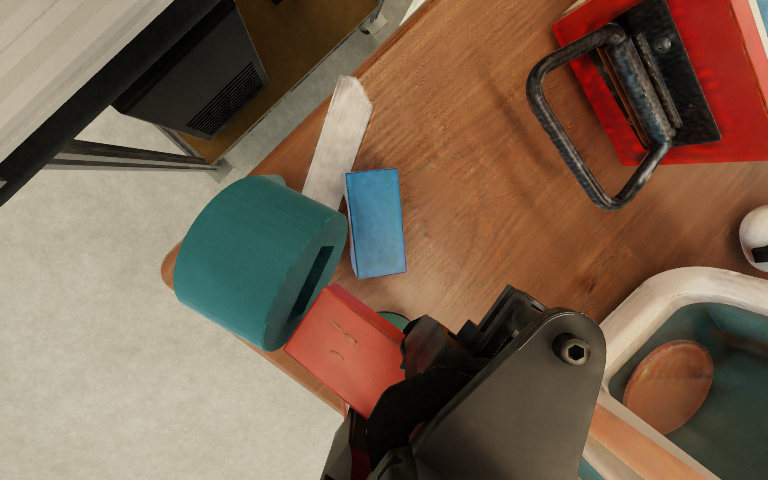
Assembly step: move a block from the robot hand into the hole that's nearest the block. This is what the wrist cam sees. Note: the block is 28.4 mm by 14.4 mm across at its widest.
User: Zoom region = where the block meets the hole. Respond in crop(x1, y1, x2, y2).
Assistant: crop(190, 210, 410, 430)
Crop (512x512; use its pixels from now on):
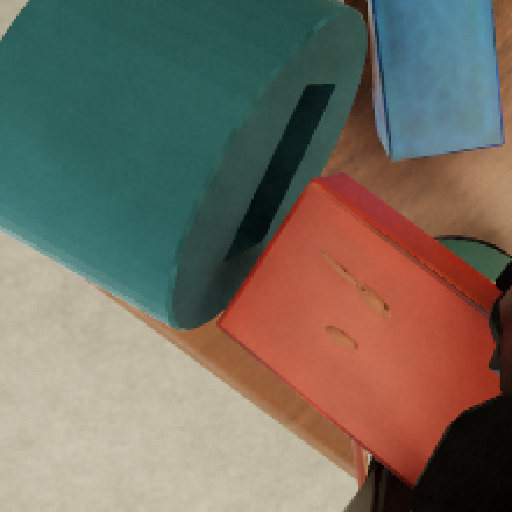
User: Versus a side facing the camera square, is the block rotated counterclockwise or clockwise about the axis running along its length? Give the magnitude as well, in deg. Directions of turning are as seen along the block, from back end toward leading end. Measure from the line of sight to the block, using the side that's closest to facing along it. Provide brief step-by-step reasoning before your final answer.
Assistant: Across its leading end, its midline runs from x=234, y=314 to x=327, y=172
Square to the camera, that would run from x=221, y=317 to x=335, y=174
So it's rolled about 22° counterclockwise
So: 22 degrees counterclockwise
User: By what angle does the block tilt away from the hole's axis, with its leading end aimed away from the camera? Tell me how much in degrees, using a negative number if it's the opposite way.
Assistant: 2
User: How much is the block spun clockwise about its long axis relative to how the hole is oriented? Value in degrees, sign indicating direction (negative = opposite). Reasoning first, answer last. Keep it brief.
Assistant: Across its leading end, its midline runs from x=234, y=314 to x=327, y=172
Matched to the hole, that would run from x=234, y=314 to x=327, y=172
So it's rolled about 0°
So: 0
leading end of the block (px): x=280, y=243
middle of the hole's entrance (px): x=283, y=168
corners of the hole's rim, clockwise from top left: x=306, y=84, x=337, y=83, x=263, y=240, x=222, y=263
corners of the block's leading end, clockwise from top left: x=310, y=175, x=342, y=169, x=254, y=303, x=211, y=326
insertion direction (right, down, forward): [-0.89, -0.43, 0.13]
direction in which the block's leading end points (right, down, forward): [-0.81, -0.55, 0.20]
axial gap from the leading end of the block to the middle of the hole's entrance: 5.4 mm
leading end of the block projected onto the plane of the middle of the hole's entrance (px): x=251, y=228
